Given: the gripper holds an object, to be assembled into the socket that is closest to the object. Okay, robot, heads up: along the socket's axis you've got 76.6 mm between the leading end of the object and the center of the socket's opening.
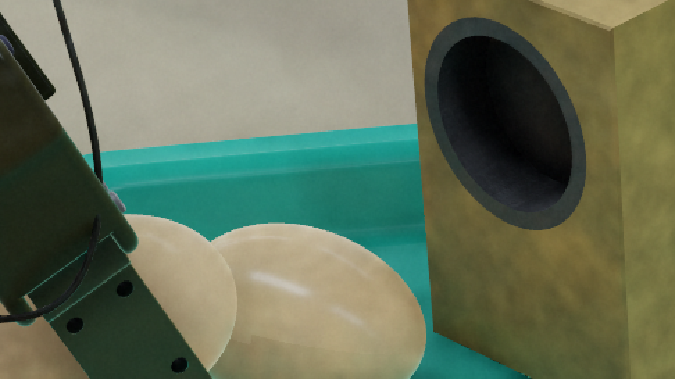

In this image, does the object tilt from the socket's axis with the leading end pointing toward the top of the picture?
No

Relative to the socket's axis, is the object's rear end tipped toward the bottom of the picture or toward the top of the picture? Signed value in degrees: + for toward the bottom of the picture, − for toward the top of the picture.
-9

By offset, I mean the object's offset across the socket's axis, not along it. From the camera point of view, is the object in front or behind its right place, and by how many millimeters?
Behind, 8.6 mm

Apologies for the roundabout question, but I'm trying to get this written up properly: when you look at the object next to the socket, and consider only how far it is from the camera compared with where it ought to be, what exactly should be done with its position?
Move it closer to the camera

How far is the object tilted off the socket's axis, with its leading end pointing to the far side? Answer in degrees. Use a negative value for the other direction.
-19

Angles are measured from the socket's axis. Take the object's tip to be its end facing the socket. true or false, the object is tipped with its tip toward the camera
true

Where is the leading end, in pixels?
(231, 278)

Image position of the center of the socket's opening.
(503, 124)

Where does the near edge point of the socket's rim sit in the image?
(556, 97)

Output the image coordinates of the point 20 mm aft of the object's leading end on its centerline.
(142, 307)

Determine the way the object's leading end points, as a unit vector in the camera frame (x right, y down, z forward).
[0.91, -0.29, 0.30]

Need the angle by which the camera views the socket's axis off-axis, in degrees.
53

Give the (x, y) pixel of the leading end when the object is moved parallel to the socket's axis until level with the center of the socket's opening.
(488, 145)

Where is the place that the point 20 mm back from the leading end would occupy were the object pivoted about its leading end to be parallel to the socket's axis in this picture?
(158, 316)
